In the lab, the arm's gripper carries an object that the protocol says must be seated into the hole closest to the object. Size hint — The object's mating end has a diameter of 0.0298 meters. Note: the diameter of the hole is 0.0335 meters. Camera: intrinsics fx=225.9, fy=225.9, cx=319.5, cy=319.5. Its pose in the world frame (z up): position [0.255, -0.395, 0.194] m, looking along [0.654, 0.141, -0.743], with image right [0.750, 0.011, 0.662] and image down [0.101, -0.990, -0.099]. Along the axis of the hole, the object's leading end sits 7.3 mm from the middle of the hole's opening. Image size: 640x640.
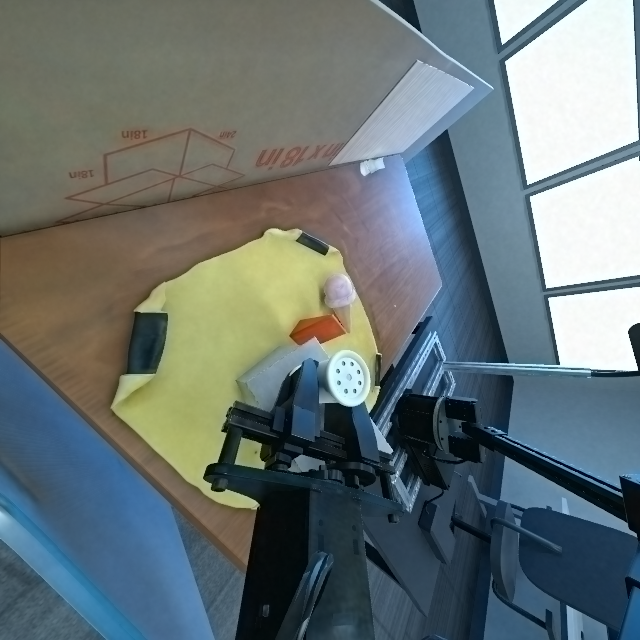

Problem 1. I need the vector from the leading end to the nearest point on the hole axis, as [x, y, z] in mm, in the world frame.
[0.5, -1.9, 0.6]
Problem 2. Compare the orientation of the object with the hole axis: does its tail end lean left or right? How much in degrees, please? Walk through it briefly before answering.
Leading end at (306, 385)
30 mm back along its center line: (330, 380)
If it were straight, that would be at (314, 385)
The difference has a component of 16.2 px right
At about 1.62 px/mm, that's 16.2 / 1.62 = 10.0 mm
Its tail end leans asin(10.0 / 30) = 19° that way, so its leading end points left
Final answer: Right, 19°
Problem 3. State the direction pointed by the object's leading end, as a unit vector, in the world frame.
[0.14, -0.21, -0.97]
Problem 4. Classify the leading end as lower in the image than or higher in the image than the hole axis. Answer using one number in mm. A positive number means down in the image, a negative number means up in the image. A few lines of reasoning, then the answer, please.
Leading end at (306, 385), hole at (305, 388)
Gap along the axis ≈ 7.3 mm
Pushed straight in, it lands at (304, 385)
Its miss has a component of 2.6 px up in the image
Scale that way ≈ 1.4 px/mm
Offset = 2.6 / 1.4 = 1.9 mm
Final answer: -1.9
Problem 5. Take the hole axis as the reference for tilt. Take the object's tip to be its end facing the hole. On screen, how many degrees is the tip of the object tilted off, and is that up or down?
5°, down
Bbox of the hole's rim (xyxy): [282, 365, 327, 412]
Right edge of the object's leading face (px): (323, 386)
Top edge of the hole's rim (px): (305, 365)
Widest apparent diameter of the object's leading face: 43 px
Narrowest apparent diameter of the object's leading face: 36 px
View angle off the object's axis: 30°
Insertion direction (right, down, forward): [-0.23, 0.28, 0.93]
